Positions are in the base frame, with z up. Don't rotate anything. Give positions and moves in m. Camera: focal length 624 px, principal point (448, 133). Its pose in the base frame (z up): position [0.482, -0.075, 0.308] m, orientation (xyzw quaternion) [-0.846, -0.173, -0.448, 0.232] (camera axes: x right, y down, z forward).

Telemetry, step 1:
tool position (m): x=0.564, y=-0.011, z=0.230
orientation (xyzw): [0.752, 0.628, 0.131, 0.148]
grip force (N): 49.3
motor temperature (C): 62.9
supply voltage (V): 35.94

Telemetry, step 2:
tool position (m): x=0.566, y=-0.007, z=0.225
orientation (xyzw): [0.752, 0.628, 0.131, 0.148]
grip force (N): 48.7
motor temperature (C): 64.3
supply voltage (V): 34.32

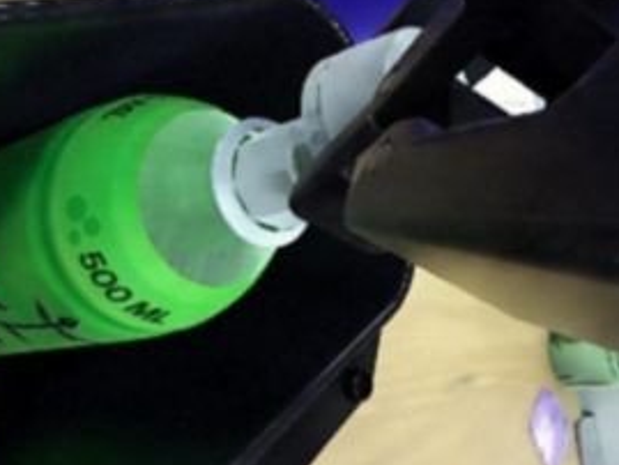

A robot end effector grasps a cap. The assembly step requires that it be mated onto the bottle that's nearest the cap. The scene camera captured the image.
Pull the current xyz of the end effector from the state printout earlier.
x=0.566, y=-0.007, z=0.225
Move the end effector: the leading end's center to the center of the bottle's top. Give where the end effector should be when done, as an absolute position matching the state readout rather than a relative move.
x=0.577, y=-0.005, z=0.207
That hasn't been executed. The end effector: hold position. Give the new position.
x=0.566, y=-0.007, z=0.225
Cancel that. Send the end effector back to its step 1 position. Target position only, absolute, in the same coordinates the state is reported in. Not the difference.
x=0.564, y=-0.011, z=0.230
